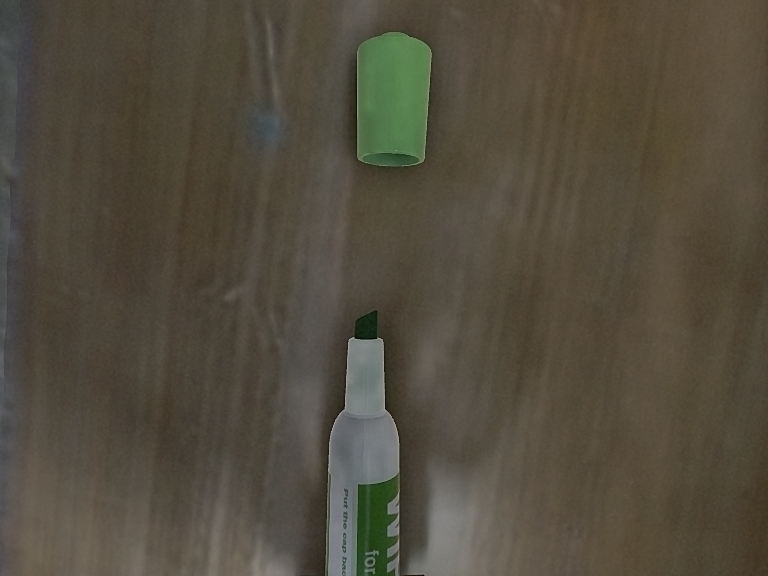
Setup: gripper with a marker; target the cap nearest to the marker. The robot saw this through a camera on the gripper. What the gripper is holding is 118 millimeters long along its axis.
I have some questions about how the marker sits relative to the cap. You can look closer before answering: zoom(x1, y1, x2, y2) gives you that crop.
zoom(170, 60, 580, 470)
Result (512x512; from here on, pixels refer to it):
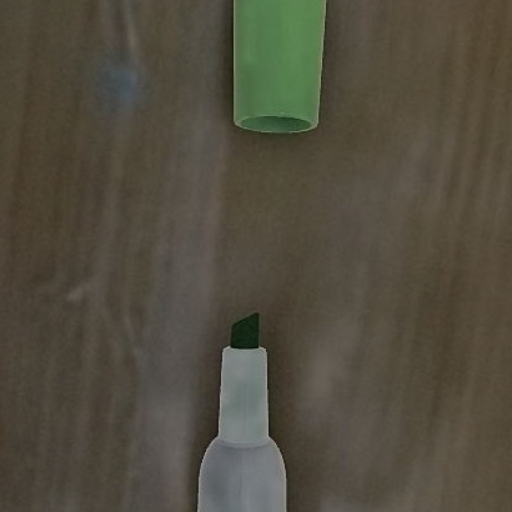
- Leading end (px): (250, 312)
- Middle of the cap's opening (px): (275, 124)
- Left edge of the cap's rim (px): (239, 123)
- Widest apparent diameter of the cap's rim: 72 px
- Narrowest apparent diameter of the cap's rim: 16 px
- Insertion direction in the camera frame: [0.03, -1.00, -0.08]
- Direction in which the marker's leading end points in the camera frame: [0.02, -1.00, -0.01]
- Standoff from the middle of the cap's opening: 35 mm
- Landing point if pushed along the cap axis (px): (255, 118)

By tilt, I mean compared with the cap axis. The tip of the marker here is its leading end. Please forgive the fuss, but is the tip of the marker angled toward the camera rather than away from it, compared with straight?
No

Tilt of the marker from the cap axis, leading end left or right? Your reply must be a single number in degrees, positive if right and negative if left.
-1

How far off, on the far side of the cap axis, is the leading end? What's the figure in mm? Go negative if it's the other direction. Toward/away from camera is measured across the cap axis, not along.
-5

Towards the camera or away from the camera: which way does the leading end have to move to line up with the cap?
Away

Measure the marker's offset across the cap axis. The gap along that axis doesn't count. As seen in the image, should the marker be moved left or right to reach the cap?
Right

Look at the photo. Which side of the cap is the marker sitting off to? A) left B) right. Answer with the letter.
A
